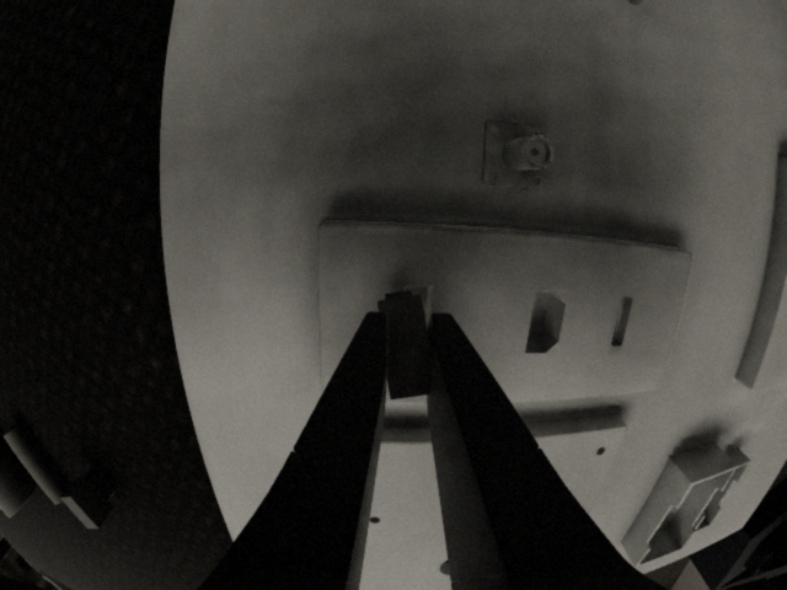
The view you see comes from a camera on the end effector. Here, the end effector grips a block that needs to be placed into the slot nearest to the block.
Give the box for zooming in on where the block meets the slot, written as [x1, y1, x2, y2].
[320, 240, 470, 390]
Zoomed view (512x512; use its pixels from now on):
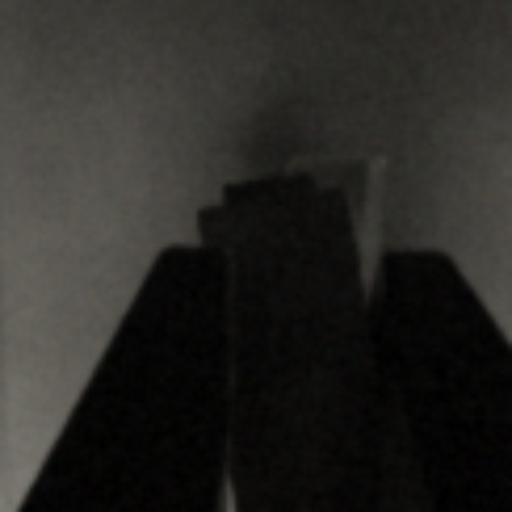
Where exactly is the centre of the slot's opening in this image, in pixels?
[329, 281]
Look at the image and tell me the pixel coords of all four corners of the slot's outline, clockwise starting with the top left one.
[286, 156], [388, 159], [368, 396], [273, 394]
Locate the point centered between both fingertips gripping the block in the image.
[282, 302]
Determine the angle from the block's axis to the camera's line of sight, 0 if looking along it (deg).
21°
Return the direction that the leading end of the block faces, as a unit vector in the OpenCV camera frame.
[-0.03, -0.28, 0.96]
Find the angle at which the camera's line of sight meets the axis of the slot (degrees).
22°
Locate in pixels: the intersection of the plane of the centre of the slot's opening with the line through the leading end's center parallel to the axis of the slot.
[282, 283]
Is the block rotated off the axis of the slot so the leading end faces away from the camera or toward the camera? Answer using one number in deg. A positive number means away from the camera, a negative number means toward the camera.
1
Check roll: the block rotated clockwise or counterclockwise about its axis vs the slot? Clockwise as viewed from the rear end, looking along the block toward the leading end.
Counterclockwise
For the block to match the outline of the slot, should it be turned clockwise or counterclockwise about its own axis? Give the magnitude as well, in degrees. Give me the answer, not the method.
Clockwise, 10°
